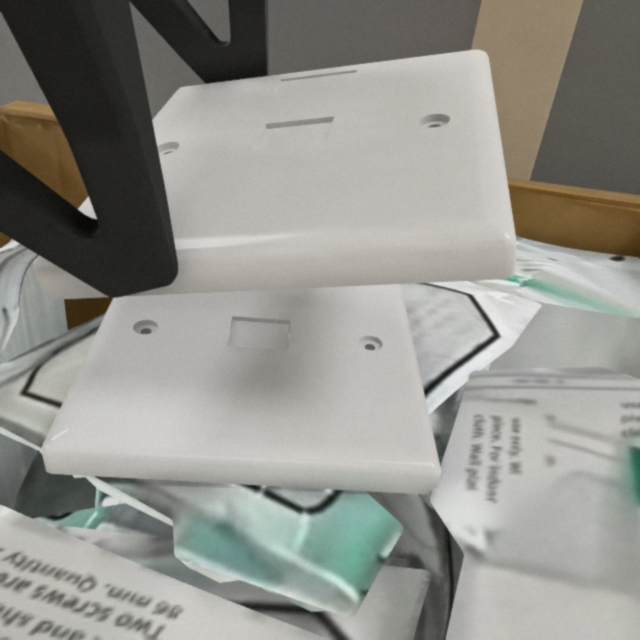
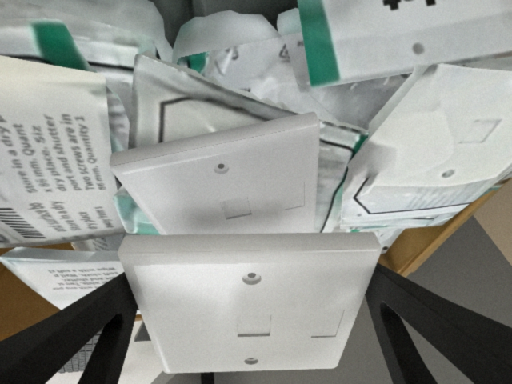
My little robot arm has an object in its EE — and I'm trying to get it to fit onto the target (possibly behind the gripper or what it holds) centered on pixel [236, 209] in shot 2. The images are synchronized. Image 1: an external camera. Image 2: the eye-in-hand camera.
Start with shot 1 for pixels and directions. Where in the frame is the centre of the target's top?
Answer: (259, 331)
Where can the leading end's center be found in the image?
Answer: (300, 171)
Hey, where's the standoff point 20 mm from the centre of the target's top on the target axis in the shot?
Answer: (261, 269)
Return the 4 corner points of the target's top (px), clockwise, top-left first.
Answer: (137, 247), (394, 265), (438, 455), (45, 434)
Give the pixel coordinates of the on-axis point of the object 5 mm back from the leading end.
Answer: (296, 151)
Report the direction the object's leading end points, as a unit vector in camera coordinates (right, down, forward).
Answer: [0.17, 0.75, 0.64]
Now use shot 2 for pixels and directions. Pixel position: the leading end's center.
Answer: (251, 306)
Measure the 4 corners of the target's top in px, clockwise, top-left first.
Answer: (113, 170), (320, 126), (315, 233), (182, 261)
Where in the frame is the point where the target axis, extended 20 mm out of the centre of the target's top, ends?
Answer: (241, 242)
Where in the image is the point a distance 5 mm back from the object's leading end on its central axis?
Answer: (251, 317)
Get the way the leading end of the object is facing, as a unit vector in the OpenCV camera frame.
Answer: [-0.03, -0.59, 0.80]
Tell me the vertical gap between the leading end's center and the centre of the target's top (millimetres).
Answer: 47.4 mm
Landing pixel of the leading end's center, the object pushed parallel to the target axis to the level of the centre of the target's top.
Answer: (237, 217)
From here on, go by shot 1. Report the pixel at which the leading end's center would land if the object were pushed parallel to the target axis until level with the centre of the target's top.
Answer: (288, 335)
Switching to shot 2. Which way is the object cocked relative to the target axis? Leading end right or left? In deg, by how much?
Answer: right, 7°
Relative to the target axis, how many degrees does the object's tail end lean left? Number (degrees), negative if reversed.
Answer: +7
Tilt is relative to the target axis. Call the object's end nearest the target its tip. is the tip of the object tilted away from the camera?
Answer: yes
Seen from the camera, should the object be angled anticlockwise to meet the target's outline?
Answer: Yes
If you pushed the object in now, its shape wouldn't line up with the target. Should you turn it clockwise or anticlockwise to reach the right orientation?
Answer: Turn it anticlockwise.
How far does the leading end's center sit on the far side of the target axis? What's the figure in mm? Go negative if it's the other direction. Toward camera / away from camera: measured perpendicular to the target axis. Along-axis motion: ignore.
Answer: +8.2
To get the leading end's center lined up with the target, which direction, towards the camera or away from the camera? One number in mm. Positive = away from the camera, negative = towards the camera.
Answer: -8.2
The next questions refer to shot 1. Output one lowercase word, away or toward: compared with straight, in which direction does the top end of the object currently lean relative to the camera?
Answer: toward
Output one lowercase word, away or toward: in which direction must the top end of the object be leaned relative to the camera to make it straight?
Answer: away
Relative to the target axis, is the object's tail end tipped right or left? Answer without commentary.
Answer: left
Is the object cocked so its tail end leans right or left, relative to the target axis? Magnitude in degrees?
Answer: left, 15°
